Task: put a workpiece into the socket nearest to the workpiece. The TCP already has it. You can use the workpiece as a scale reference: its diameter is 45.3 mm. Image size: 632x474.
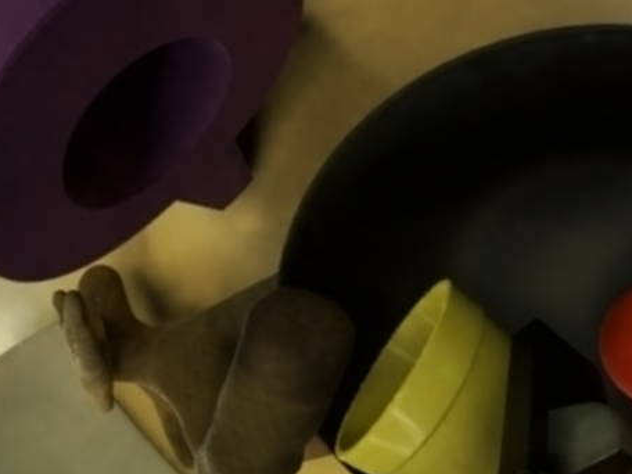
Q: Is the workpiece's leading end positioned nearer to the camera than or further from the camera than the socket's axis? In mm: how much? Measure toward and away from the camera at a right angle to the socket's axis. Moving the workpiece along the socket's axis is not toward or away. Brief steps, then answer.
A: Leading end at [388, 365], socket at [151, 128]
Gap along the axis ≈ 72.5 mm
Pushed straight in, it lands at [154, 133]
Its miss has a component of 5.0 px further from the camera
Scale that way ≈ 2.15 px/mm
Offset = 5.0 / 2.15 = 2.3 mm
Final answer: 2.3 mm further
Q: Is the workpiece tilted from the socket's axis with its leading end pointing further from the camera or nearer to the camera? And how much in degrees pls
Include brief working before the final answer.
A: Leading end at [388, 365]
20 mm back along its center line: [464, 411]
If it were straight, that would be at [453, 421]
The difference has a component of 3.2 px nearer to the camera
At about 1.95 px/mm, that's 3.2 / 1.95 = 1.6 mm
Its rear end leans asin(1.6 / 20) = 5° that way, so its leading end points further from the camera
Final answer: 5 degrees further
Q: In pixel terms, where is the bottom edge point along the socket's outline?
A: [79, 210]
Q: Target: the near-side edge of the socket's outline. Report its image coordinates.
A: [109, 80]
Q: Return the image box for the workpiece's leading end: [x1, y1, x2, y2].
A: [334, 278, 450, 457]
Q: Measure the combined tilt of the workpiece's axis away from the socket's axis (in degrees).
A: 11
